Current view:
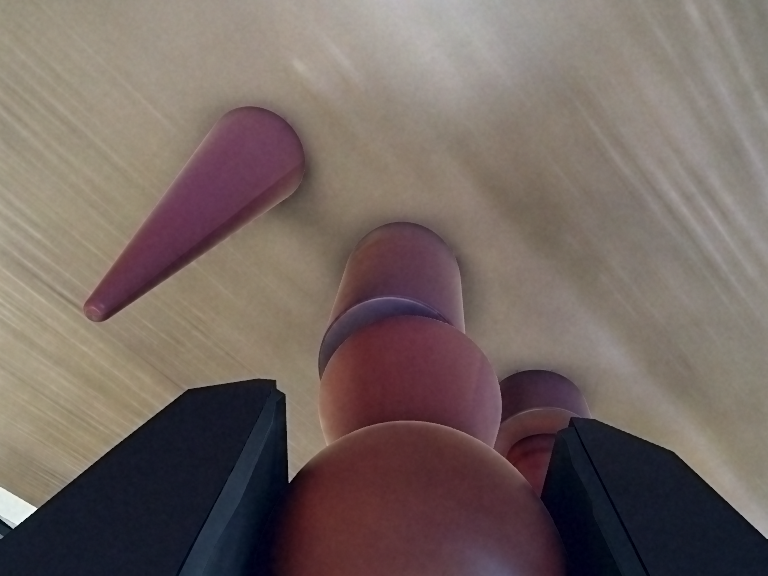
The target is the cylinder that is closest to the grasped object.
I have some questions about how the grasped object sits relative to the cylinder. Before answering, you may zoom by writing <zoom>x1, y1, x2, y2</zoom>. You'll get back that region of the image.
<zoom>230, 146, 660, 576</zoom>
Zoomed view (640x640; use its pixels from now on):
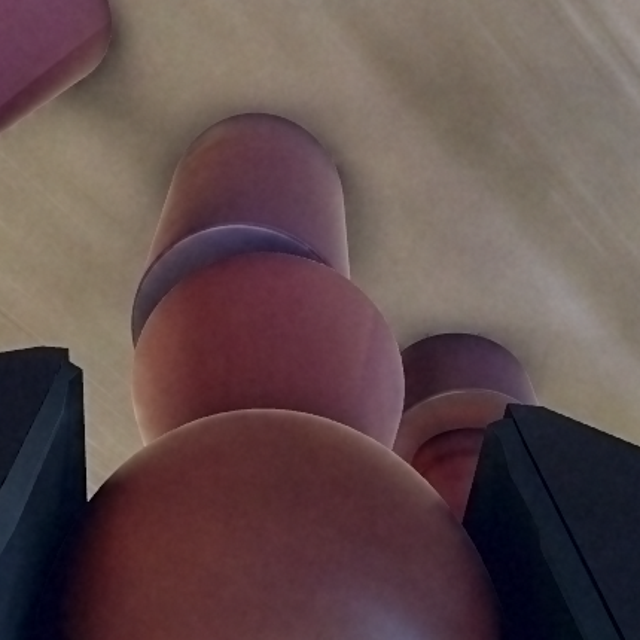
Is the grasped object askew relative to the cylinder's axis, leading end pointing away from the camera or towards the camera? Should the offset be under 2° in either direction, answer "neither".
Away
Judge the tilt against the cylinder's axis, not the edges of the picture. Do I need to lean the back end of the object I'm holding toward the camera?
No.
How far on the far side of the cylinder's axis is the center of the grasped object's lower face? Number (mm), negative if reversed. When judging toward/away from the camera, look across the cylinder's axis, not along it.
-0.4
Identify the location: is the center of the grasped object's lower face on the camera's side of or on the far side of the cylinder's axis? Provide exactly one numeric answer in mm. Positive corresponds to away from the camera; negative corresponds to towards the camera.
-0.4
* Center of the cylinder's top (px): [241, 341]
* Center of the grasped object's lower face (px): [266, 386]
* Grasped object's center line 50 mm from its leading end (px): [255, 594]
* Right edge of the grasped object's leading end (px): [403, 400]
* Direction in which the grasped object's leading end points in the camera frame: [0.07, -0.09, 0.99]
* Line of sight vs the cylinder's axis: 40°
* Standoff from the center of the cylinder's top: 9.7 mm
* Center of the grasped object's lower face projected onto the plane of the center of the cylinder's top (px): [269, 341]
